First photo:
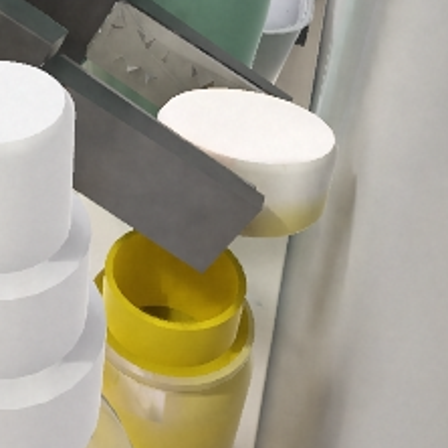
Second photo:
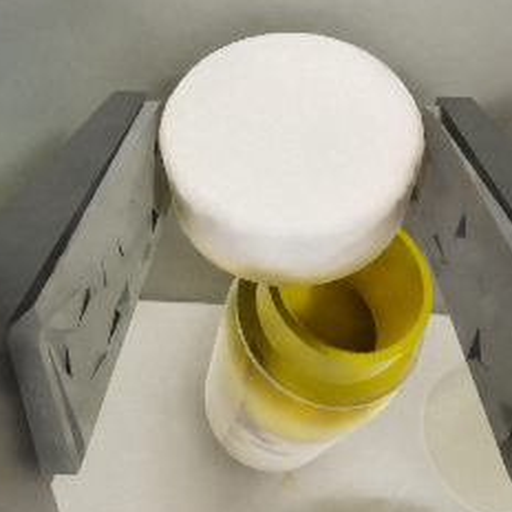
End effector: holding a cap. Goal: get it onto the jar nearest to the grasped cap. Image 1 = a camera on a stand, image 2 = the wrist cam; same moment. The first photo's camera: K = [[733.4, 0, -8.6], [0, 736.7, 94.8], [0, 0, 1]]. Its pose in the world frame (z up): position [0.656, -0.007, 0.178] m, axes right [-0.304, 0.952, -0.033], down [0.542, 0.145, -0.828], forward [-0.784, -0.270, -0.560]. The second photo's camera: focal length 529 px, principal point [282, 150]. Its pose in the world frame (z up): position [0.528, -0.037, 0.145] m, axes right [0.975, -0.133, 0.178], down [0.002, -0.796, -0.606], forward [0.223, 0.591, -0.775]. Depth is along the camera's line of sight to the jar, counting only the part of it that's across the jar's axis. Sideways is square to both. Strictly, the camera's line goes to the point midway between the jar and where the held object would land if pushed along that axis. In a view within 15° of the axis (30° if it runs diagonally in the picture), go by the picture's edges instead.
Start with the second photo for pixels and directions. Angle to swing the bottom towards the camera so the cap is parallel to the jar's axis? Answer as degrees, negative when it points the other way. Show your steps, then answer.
Bottom at [290, 182]
10 mm back along its center line: [291, 136]
If it were straight, that would be at [305, 136]
The difference has a component of 4.8 px nearer to the camera
At about 6.27 px/mm, that's 4.8 / 6.27 = 0.8 mm
Its tail end leans asin(0.8 / 10) = 5° that way, so its bottom points further from the camera
Answer: 5
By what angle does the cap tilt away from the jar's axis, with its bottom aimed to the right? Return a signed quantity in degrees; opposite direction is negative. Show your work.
Bottom at [290, 182]
10 mm back along its center line: [291, 136]
If it were straight, that would be at [305, 136]
The difference has a component of 12.7 px to the left
At about 8.16 px/mm, that's 12.7 / 8.16 = 1.6 mm
Its tail end leans asin(1.6 / 10) = 9° that way, so its bottom points to the right
Answer: 9
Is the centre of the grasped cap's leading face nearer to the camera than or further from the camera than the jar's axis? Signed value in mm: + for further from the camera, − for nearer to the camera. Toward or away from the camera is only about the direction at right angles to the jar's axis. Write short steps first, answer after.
The second photo: bottom at [290, 182], jar at [350, 274]
The first photo: bottom at [233, 189], jar at [174, 272]
Let g be the gap along the axis, d the offset away from the second photo's camera, and s the offset to the right in the second photo
s ≈ -13.5 mm
In the second photo it looks 5.6 mm out along the axis: 0.5 g + 0.85 d + 0.14 s = 5.6
In the first photo it looks 17.0 mm out along the axis: 0.69 g - 0.39 d - 0.61 s = 17.0
Solving: g = 13.3 mm, d = 1.0 mm
Answer: 1.0
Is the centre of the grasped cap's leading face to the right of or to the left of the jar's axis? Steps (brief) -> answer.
Bottom at [290, 182], jar at [350, 274]
Gap along the axis ≈ 13.2 mm
Pushed straight on, it lands at [273, 229]
Its miss has a component of 88.8 px to the left
Scale that way ≈ 6.57 px/mm
Offset = 88.8 / 6.57 = 13.5 mm
Answer: left
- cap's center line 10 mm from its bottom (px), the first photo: [242, 142]
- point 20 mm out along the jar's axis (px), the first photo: [187, 191]
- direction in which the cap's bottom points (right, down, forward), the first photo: [-0.04, 0.91, 0.42]
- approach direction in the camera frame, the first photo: [0.03, 0.83, 0.56]
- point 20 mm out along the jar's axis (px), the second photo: [396, 205]
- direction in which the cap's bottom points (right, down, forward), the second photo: [-0.01, 0.61, 0.79]
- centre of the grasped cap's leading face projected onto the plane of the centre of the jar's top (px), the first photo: [222, 240]
